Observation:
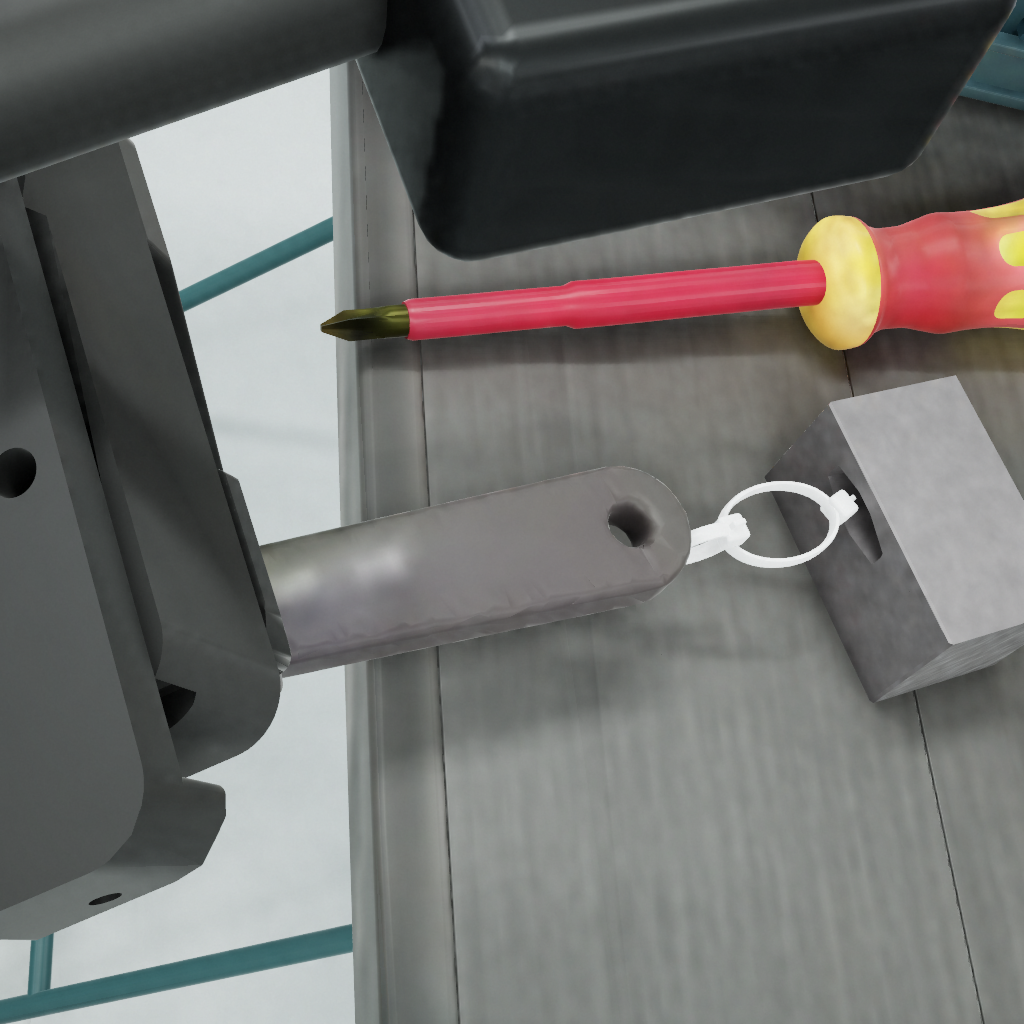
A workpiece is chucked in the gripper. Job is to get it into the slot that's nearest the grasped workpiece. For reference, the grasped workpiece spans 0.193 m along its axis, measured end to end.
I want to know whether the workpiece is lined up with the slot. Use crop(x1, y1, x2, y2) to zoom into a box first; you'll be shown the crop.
crop(590, 290, 920, 620)
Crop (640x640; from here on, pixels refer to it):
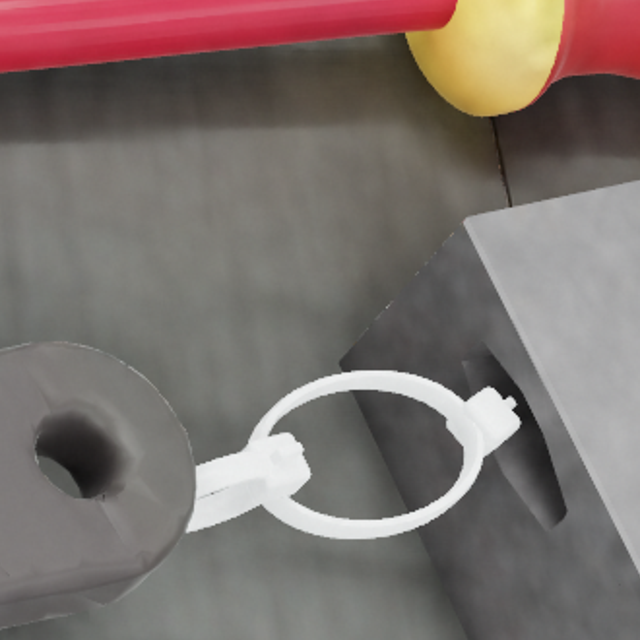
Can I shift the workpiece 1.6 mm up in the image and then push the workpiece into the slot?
No. That move goes the wrong way. Swing the workpiece's back end 2° away from the camera, pivoting on its leading end. Move the workpiece 1.6 mm down in the image. Then slide it straight in.
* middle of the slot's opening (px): [513, 435]
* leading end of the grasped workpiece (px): [514, 417]
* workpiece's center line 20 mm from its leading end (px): [334, 460]
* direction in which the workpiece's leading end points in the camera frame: [0.88, -0.19, 0.44]
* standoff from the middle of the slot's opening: 0.1 mm
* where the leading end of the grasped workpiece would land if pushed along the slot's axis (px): [515, 416]
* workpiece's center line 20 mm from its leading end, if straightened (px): [329, 463]
